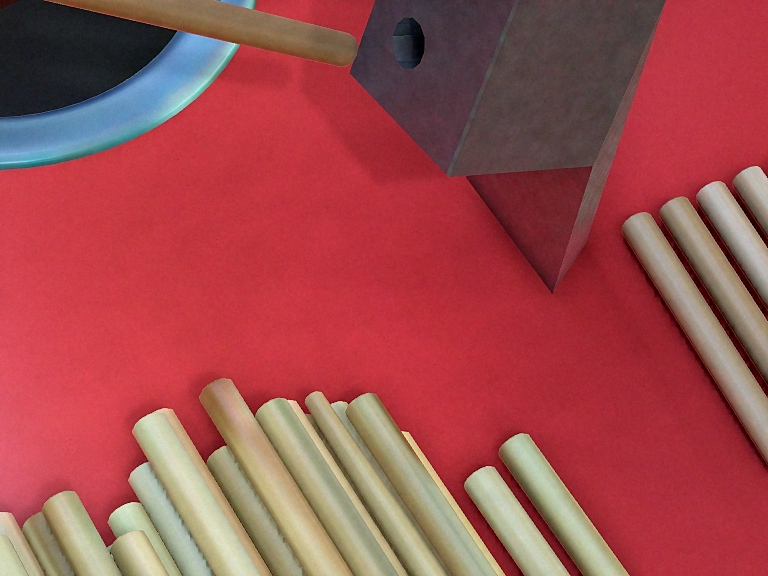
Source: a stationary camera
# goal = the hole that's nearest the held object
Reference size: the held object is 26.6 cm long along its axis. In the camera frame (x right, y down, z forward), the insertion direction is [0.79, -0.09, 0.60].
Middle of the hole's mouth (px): x=408, y=43
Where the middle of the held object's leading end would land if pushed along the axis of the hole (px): x=380, y=49
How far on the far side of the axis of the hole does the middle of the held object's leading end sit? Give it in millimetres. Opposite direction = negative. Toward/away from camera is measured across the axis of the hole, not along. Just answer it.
9
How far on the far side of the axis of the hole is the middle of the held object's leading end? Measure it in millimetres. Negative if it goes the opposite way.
9
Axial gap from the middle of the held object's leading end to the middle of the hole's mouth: 9 mm
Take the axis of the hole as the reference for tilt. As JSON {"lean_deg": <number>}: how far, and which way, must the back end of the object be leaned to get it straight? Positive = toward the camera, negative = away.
{"lean_deg": -18.8}
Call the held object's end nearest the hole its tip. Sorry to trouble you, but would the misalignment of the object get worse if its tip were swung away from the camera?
Yes
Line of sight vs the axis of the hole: 51.7°
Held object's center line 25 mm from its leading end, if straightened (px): x=237, y=53
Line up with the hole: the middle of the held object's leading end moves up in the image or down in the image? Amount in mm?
1 mm up
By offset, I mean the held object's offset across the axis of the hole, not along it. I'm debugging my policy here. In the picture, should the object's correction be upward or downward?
Upward
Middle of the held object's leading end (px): x=345, y=50
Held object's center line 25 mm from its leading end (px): x=268, y=32
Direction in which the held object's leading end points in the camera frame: [0.55, 0.04, 0.83]
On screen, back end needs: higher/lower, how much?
Lower, 8.6°
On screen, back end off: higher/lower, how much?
Higher, 8.6°
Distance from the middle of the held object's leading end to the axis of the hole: 9 mm
